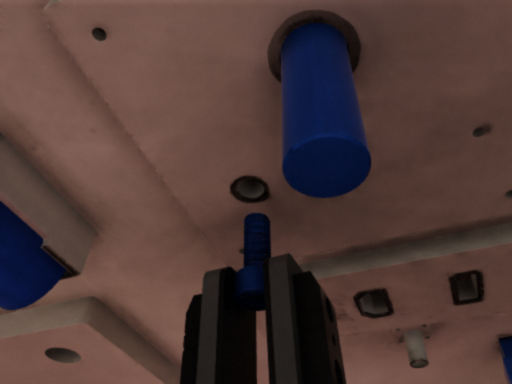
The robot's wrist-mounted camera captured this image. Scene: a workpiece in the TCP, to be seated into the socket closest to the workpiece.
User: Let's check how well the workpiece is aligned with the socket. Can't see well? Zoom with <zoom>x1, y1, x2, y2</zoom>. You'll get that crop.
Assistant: <zoom>190, 140, 370, 320</zoom>
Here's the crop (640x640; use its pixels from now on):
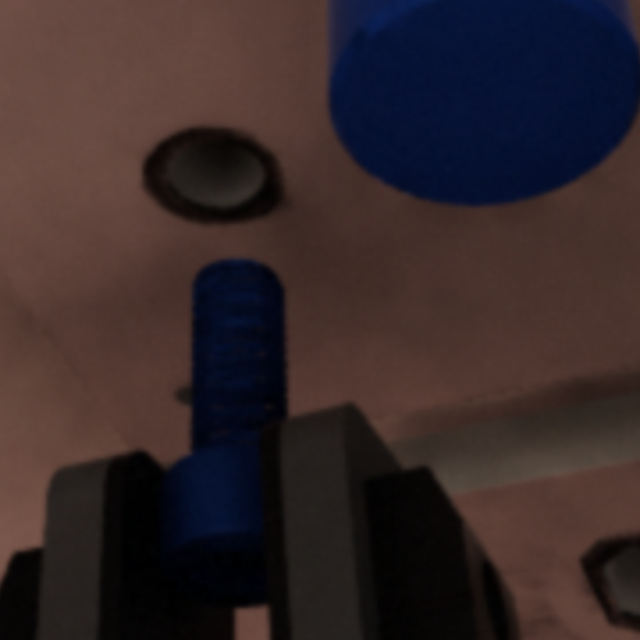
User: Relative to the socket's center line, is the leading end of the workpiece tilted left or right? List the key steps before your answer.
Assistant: Leading end at (238, 286)
20 mm back along its center line: (239, 482)
If it were straight, that would be at (231, 474)
The difference has a component of 9.0 px right
At about 12.4 px/mm, that's 9.0 / 12.4 = 0.7 mm
Its back end leans asin(0.7 / 20) = 2° that way, so its leading end points left
Answer: Left
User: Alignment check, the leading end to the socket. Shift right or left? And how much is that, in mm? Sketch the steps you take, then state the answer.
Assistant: Leading end at (238, 286), socket at (215, 177)
Gap along the axis ≈ 6.8 mm
Pushed straight in, it lands at (240, 230)
Its miss has a component of 27.6 px right
Scale that way ≈ 11.07 px/mm
Offset = 27.6 / 11.07 = 2.5 mm
Answer: Left, 2.5 mm
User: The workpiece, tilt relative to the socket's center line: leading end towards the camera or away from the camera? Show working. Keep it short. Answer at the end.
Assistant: Leading end at (238, 286)
20 mm back along its center line: (239, 482)
If it were straight, that would be at (231, 474)
The difference has a component of 7.9 px away from the camera
At about 7.07 px/mm, that's 7.9 / 7.07 = 1.1 mm
Its back end leans asin(1.1 / 20) = 3° that way, so its leading end points towards the camera
Answer: Towards
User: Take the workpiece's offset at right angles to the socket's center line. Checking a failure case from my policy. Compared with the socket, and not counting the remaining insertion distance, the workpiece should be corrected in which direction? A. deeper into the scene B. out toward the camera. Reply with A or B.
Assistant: B
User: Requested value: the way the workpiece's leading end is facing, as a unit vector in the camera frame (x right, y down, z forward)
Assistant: [0.00, -0.75, 0.66]
